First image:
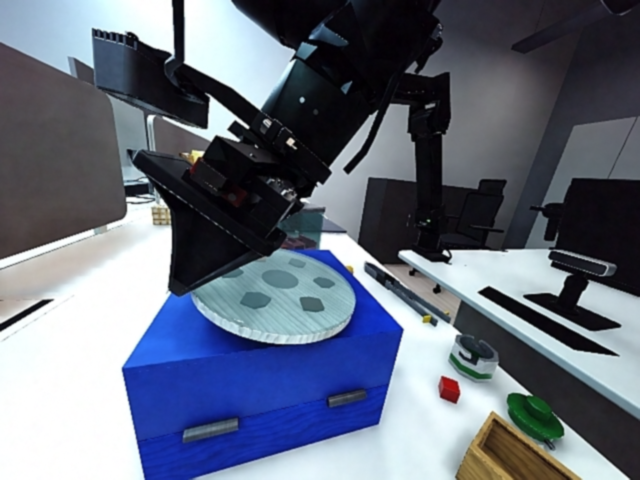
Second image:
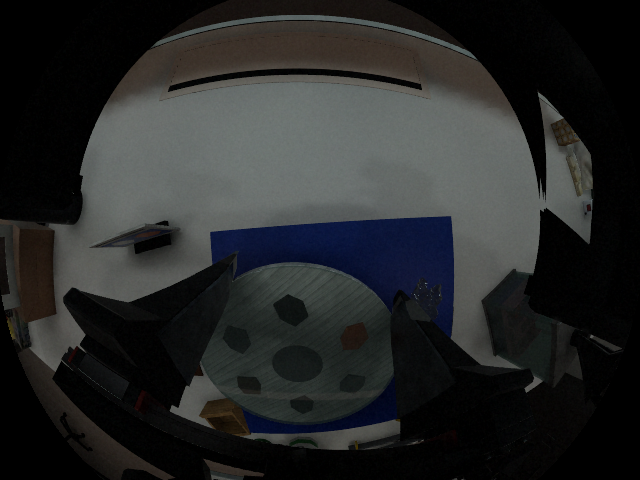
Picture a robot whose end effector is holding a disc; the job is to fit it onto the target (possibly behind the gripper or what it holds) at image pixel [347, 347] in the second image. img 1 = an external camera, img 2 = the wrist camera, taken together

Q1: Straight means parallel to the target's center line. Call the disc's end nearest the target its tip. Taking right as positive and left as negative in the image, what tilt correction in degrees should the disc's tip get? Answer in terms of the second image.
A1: -2.5°
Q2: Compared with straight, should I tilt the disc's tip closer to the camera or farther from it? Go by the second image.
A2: Farther from the camera.
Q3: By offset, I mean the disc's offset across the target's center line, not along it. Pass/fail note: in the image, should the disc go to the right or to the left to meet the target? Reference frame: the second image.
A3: To the right
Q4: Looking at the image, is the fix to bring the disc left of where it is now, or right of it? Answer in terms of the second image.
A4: The fix is to bring it right.
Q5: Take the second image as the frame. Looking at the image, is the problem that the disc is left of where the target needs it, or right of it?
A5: It's left of it.
